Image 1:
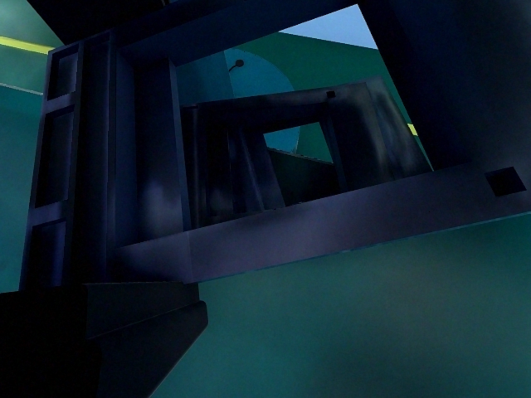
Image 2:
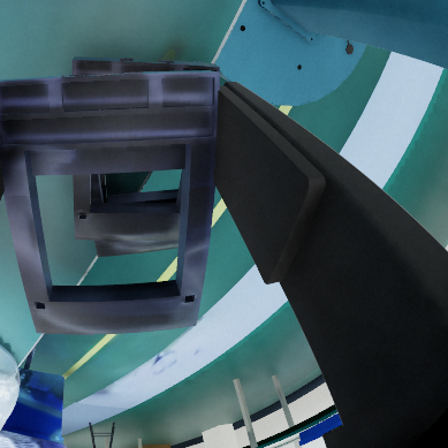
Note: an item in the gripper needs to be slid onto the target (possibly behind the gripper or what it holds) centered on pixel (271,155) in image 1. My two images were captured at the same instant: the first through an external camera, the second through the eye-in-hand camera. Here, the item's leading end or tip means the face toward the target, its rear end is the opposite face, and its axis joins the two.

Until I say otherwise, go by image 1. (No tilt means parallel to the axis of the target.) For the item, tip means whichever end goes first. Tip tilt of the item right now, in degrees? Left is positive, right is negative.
-9.5°

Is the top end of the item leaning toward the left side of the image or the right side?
Left side

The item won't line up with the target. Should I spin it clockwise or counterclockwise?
Spin it 4.4° clockwise.

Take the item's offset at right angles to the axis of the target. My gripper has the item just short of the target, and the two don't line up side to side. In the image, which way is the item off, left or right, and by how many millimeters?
Left, 2.2 mm

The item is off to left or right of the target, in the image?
Left

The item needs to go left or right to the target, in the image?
Right

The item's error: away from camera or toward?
Toward the camera.

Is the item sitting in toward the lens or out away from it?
in

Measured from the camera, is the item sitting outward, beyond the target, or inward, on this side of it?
Inward
